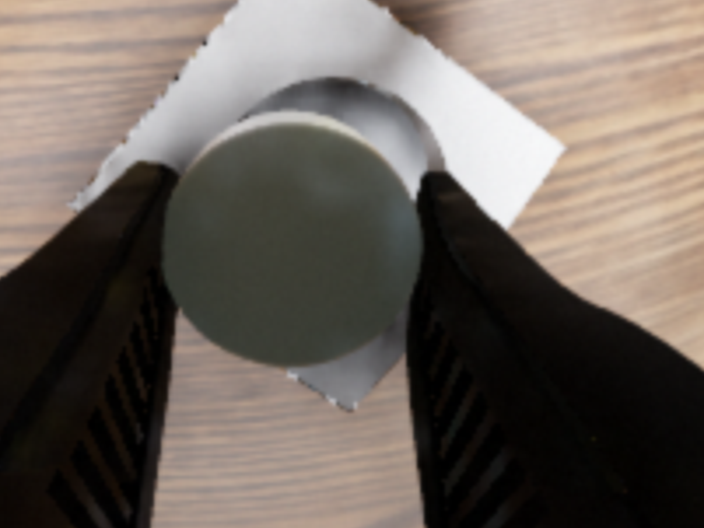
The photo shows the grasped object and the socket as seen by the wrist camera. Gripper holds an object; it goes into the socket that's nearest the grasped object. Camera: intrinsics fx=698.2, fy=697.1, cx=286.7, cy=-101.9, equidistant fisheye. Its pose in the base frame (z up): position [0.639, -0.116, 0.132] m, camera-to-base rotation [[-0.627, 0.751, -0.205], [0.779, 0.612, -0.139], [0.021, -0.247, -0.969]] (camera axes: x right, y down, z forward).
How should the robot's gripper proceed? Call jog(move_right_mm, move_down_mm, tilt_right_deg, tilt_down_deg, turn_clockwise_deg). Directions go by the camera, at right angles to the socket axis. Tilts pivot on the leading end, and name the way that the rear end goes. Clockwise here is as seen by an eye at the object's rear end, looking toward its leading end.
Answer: jog(6.6, -3.7, 1, 0, 0)

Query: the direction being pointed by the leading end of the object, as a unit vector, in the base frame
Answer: [-0.01, 0.01, -1.00]

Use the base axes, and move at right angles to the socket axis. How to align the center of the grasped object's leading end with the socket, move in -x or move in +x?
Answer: -x

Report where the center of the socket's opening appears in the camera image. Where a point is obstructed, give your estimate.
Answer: (332, 194)

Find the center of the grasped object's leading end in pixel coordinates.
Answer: (289, 219)

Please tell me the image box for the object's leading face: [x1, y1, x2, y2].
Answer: [179, 111, 400, 320]

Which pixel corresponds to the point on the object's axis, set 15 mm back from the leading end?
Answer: (290, 241)

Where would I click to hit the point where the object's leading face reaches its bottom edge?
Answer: (289, 320)

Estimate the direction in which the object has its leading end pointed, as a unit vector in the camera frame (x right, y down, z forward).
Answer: [0.00, 0.25, 0.97]

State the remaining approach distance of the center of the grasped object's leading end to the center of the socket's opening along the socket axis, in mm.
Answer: Hard to tell when looking along the axis: roughly 0 to 10 mm. A look from the side would settle it.

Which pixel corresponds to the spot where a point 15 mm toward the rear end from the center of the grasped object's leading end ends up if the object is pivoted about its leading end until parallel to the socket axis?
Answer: (292, 241)

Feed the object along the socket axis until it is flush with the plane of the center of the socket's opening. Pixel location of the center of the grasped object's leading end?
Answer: (289, 217)
